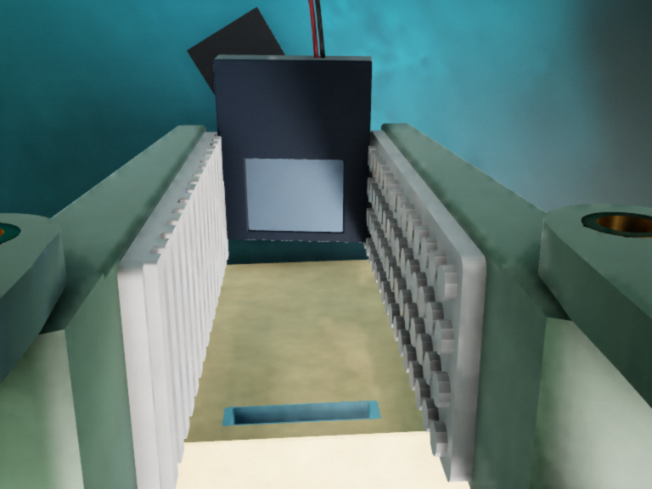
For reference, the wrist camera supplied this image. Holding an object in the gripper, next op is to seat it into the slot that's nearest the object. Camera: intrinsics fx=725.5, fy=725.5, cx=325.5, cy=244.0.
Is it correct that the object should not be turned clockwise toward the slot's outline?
Yes
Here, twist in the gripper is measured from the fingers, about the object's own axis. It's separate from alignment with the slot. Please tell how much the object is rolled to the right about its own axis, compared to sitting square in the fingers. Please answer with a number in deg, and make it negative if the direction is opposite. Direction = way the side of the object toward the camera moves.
-6
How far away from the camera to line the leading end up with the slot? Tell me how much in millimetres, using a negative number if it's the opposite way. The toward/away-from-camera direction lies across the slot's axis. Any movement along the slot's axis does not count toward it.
0
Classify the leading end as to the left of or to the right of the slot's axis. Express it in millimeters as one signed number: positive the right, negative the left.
0
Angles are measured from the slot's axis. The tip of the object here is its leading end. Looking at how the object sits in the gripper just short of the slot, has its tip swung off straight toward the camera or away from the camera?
Its tip has swung 7° away from the camera.
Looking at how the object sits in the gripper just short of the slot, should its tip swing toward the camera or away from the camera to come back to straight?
Its tip should swing 7° toward the camera.
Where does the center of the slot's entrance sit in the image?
(301, 412)
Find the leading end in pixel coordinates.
(296, 235)
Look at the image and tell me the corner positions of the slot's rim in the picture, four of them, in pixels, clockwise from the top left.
(232, 407), (369, 401), (372, 417), (230, 424)
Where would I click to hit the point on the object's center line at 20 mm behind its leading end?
(294, 122)
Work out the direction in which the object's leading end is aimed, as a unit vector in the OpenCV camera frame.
[0.00, 0.91, 0.41]
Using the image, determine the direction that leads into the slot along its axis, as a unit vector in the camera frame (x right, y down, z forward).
[0.02, 0.95, 0.30]
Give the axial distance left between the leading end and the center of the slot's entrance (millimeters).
35 mm
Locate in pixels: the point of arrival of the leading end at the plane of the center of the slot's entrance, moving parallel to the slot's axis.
(302, 411)
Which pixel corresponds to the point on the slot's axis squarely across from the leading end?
(295, 236)
